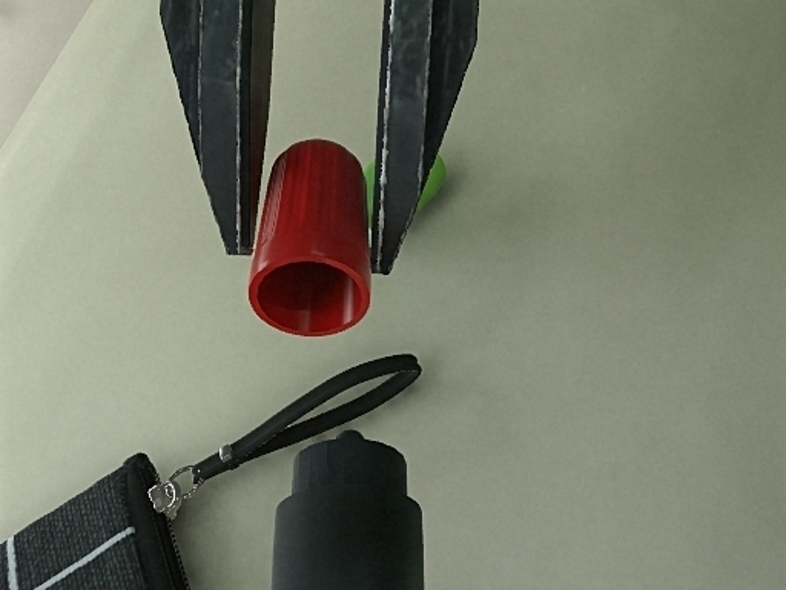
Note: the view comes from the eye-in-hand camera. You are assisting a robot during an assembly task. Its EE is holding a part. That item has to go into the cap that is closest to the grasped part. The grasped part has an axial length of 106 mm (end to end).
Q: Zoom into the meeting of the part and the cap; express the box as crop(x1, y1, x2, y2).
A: crop(170, 110, 640, 580)
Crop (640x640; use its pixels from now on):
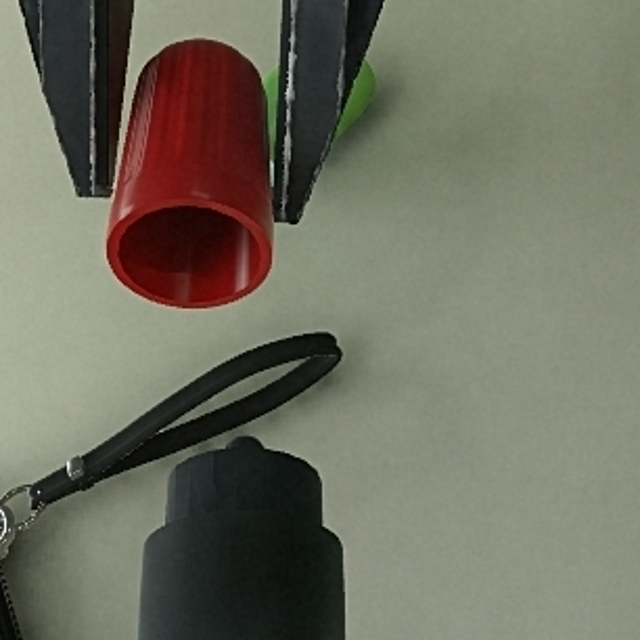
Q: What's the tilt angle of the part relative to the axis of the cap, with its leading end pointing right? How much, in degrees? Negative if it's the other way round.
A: 0
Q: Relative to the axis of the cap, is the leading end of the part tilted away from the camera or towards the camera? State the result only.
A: Towards
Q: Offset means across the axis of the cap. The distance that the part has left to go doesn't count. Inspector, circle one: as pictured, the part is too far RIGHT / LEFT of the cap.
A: Right
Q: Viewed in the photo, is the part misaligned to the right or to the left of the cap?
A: Right
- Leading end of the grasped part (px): (245, 437)
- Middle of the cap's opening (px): (189, 256)
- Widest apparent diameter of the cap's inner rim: 143 px
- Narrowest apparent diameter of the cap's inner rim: 96 px
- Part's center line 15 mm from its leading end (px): (242, 581)
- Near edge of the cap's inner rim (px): (190, 205)
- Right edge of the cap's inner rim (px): (261, 259)
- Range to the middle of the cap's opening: 12.8 cm
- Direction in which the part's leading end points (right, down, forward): [-0.02, -0.79, 0.62]
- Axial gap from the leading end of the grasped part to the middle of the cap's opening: 24.3 mm
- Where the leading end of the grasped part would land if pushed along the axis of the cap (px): (248, 260)
